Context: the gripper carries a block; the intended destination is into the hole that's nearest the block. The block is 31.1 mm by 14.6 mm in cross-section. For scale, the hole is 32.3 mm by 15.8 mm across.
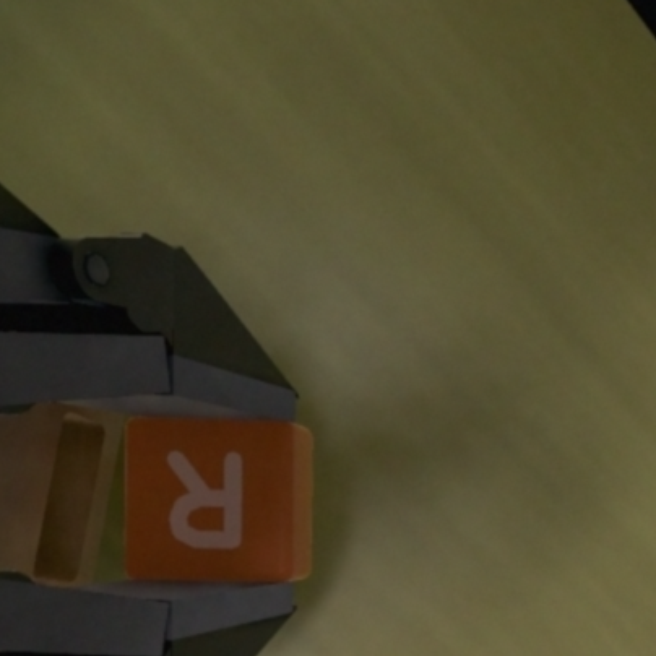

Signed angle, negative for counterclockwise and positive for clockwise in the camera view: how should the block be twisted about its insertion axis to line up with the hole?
4.2°

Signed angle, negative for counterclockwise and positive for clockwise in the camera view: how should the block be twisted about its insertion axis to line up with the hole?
4.2°

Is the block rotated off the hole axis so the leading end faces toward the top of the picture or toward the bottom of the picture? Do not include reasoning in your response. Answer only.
down

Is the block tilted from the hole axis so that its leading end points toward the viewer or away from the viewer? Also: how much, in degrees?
away, 4.0°

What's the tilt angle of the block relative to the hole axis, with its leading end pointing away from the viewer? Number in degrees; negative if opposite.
4.0

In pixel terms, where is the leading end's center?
(140, 499)

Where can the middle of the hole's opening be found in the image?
(70, 499)

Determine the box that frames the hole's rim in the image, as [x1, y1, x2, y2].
[30, 409, 106, 582]

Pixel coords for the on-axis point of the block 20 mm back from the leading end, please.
(245, 501)

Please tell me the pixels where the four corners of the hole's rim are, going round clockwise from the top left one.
(64, 409), (106, 426), (76, 582), (30, 581)

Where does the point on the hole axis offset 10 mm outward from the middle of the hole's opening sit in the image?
(125, 508)

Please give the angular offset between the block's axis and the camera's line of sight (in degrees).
62.7°

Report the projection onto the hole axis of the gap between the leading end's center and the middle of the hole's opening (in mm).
12.8 mm

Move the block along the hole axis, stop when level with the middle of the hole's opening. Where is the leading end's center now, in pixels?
(71, 489)

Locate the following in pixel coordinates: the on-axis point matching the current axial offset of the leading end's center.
(140, 510)
